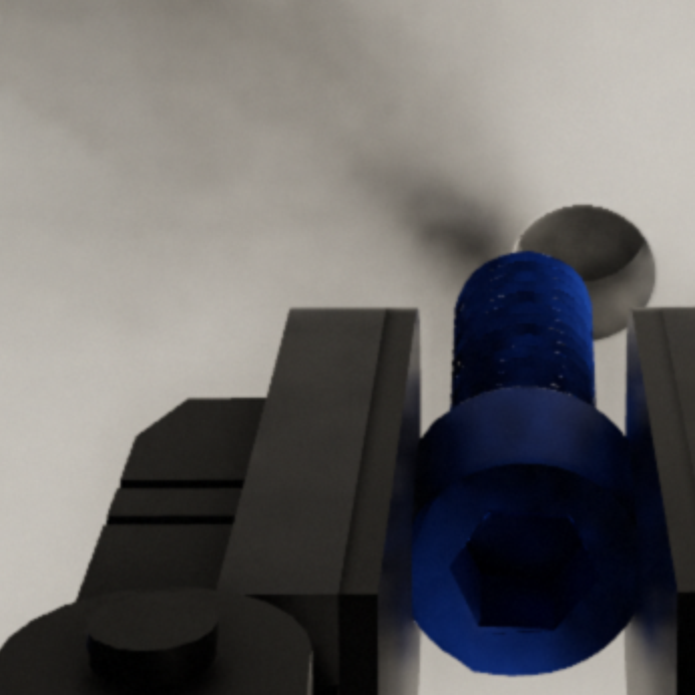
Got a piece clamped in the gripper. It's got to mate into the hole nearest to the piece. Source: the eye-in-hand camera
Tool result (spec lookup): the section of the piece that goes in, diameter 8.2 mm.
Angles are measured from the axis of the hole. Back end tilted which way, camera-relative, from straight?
Away from the camera.
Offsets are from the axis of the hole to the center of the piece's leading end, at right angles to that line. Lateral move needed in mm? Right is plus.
4 mm
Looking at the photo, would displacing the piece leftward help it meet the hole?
No
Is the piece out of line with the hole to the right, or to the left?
left
